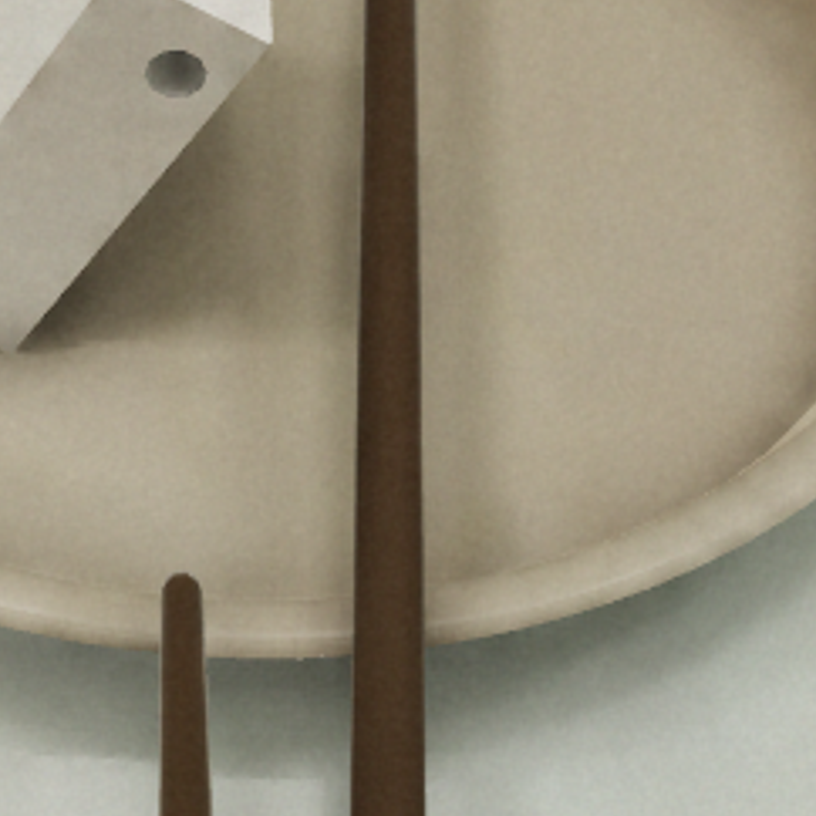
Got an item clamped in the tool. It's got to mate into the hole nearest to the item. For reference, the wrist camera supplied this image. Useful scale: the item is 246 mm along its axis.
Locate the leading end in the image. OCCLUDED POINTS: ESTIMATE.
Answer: (181,580)

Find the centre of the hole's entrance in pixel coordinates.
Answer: (175,74)

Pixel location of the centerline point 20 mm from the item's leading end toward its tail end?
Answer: (184,724)

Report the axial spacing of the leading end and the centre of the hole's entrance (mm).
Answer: 67.1

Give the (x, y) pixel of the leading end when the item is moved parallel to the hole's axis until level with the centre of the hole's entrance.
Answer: (174,106)

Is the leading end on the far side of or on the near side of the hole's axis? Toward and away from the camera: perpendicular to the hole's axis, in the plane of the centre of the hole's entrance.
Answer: Far side

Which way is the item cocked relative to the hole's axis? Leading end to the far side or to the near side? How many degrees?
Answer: 12° to the far side

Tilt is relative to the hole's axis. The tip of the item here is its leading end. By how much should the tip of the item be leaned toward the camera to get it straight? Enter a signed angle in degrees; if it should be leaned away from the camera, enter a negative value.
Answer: 12°
